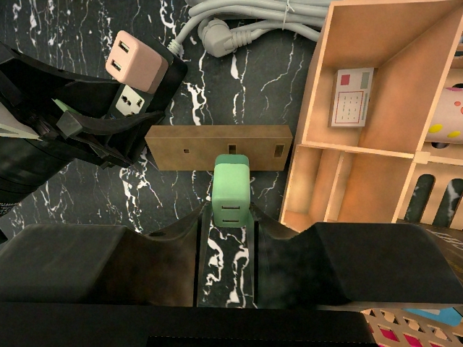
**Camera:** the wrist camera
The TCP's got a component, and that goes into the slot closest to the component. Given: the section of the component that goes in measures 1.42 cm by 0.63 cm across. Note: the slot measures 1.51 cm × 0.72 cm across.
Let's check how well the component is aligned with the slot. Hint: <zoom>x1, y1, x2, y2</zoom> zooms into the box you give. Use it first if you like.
<zoom>160, 120, 260, 220</zoom>
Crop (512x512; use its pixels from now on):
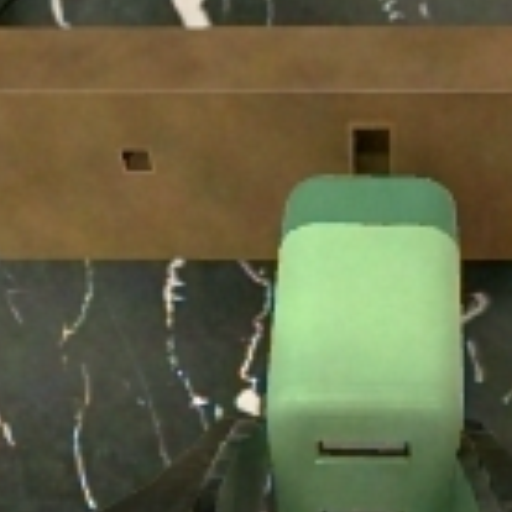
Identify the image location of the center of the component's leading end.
(371,200)
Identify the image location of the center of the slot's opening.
(371,160)
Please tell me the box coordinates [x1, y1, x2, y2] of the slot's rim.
[351, 128, 391, 191]
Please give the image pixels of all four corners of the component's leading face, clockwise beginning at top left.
(354,170), (389,171), (387,228), (354,228)
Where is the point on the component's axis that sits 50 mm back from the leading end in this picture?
(365,423)
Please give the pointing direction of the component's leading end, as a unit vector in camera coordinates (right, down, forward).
[0.02, -0.71, 0.70]
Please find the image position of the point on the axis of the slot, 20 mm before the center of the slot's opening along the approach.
(370,234)
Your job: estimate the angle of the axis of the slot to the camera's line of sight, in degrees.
39°
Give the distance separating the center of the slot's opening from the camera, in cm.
16.8 cm
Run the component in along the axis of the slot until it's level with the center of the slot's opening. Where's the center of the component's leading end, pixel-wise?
(372,178)
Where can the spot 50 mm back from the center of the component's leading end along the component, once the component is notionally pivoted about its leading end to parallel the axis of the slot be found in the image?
(366,427)
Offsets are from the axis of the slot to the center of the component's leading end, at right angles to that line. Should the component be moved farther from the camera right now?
No
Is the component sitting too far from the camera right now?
Yes
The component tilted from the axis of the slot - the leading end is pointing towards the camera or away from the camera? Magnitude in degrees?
Away, 1°
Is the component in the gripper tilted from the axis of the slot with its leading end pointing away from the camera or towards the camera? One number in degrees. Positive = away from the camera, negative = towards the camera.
1
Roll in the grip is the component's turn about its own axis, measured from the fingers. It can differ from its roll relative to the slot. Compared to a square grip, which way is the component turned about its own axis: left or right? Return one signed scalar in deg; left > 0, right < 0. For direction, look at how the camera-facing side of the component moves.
-2
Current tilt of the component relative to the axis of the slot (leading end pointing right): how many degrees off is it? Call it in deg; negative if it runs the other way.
0
